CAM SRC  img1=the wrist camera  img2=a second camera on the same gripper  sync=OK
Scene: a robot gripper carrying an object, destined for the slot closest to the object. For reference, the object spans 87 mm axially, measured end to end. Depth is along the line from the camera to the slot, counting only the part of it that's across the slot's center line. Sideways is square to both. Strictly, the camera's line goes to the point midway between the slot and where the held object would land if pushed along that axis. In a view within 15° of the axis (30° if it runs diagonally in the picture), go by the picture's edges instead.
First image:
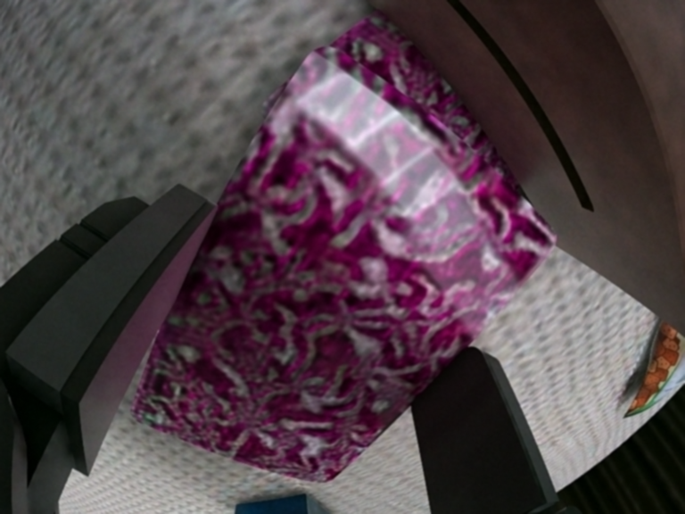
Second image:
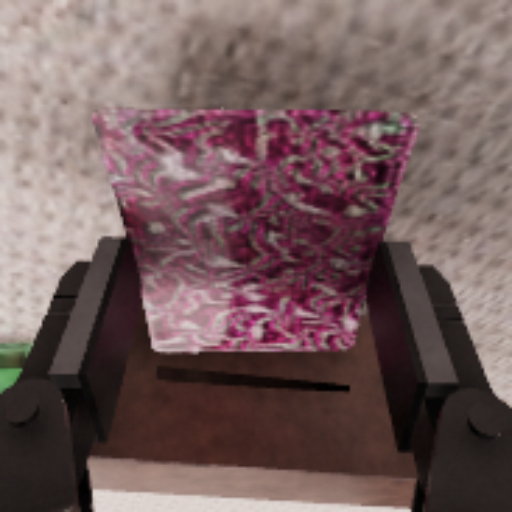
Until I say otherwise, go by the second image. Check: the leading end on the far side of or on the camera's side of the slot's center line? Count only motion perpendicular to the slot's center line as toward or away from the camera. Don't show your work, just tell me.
far side

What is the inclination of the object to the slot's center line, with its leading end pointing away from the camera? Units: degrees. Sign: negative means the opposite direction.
7

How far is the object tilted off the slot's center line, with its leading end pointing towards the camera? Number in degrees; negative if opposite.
-7

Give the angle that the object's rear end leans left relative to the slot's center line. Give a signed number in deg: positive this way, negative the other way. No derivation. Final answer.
10
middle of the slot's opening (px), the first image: (517,79)
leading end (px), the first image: (468,146)
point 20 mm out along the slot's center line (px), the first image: (433,156)
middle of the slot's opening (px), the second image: (255,382)
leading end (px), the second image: (253,350)
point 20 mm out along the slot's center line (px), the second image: (270,349)
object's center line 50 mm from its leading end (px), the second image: (253,243)
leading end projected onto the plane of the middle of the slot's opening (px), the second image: (243,373)
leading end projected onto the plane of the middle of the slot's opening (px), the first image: (520,97)
